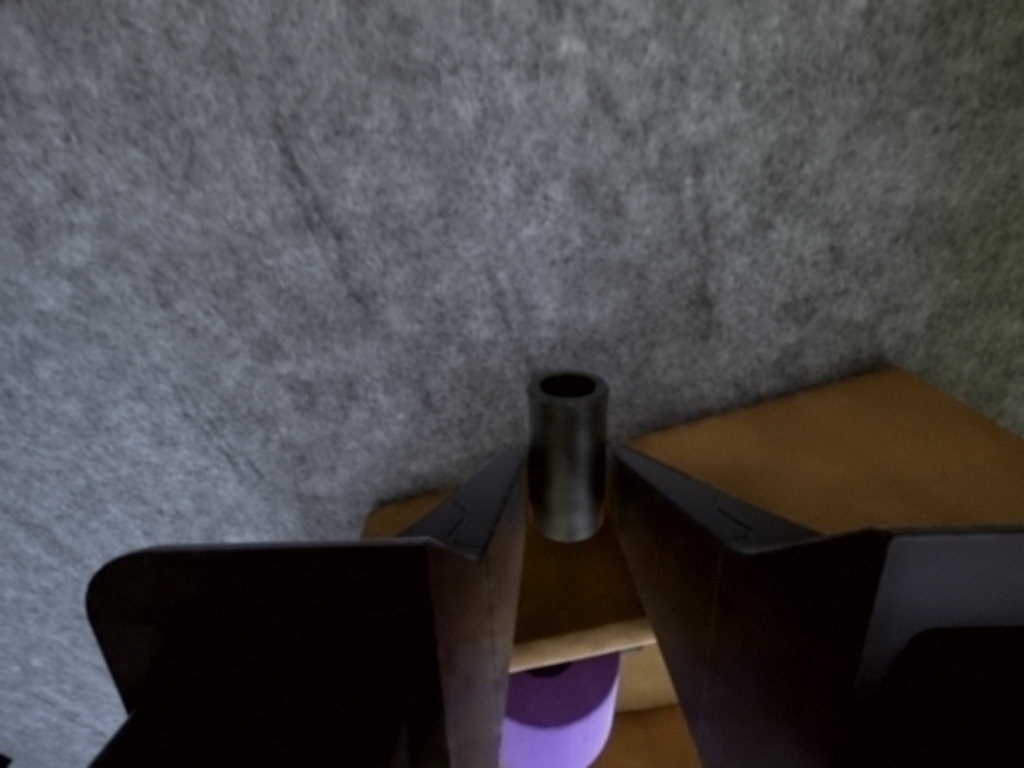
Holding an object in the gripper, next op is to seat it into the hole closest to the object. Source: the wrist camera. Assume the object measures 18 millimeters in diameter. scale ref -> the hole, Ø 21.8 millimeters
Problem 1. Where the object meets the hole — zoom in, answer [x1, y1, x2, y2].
[240, 298, 710, 768]
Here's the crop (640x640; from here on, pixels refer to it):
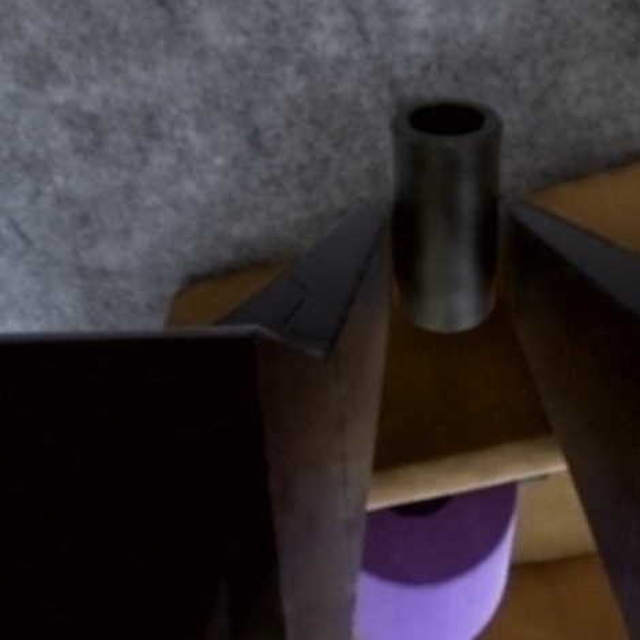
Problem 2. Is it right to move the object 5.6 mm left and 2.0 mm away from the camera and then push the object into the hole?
No. Tilt the object's back end 5.1° toward the camera, pivoting on its leading end. Then make that move, and guide it straight in.
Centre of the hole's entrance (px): (411, 466)
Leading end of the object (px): (443, 298)
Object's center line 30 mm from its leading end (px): (445, 151)
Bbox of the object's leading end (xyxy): [394, 266, 493, 334]
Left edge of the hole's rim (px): (365, 462)
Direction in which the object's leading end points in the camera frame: [0.04, 0.91, 0.41]
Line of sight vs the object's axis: 49.0°
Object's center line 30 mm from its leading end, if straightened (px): (449, 160)
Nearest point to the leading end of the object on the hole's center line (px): (412, 288)
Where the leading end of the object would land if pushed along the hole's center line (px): (436, 476)
